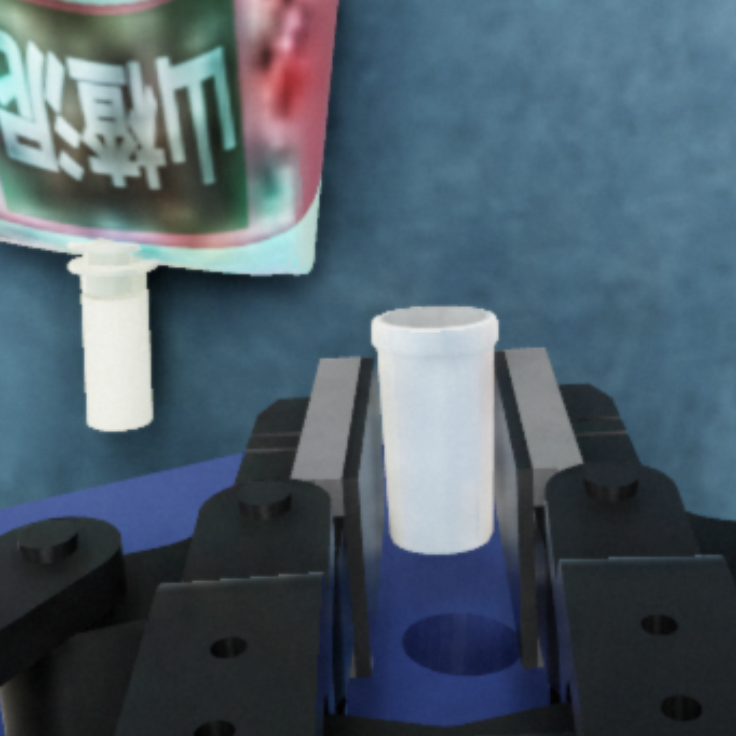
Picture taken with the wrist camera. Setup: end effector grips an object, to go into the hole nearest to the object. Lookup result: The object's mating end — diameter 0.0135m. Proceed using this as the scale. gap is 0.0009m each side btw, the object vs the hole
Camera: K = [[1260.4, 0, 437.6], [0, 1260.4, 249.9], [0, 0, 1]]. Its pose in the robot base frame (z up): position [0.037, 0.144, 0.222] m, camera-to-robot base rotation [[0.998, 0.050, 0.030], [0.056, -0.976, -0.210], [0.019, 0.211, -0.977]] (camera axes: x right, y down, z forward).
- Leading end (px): (441, 537)
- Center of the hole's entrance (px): (462, 643)
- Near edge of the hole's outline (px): (461, 675)
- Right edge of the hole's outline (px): (523, 646)
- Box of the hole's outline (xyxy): [401, 613, 522, 675]
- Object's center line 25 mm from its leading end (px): (435, 337)
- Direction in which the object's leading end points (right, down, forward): [0.03, 0.99, 0.15]
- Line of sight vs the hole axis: 61°
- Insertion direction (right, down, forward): [-0.04, 0.98, 0.21]
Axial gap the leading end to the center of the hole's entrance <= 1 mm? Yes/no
No
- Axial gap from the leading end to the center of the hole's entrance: 14.8 mm
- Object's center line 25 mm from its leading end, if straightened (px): (450, 341)
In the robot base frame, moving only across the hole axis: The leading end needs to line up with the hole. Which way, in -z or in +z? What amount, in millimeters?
-z, 1.0 mm
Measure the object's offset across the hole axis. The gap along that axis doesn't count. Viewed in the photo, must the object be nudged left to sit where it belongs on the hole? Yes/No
No
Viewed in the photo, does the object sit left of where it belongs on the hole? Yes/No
Yes
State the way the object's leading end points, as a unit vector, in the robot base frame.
[0.09, -0.99, 0.07]
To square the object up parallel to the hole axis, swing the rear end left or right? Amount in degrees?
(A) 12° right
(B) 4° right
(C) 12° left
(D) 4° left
B
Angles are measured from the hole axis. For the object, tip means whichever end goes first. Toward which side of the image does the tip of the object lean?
Right
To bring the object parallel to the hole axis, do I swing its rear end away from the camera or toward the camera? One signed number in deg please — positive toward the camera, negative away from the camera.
4
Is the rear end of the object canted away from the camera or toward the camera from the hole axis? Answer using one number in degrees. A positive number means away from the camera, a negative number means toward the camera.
4
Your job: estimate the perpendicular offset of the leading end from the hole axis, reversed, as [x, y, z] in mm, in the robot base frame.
[3.3, 0.0, -1.0]
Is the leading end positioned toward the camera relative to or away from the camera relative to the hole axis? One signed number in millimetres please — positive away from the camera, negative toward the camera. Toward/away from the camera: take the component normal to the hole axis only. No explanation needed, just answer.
-1.2
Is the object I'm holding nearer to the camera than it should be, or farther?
It's nearer than it should be.
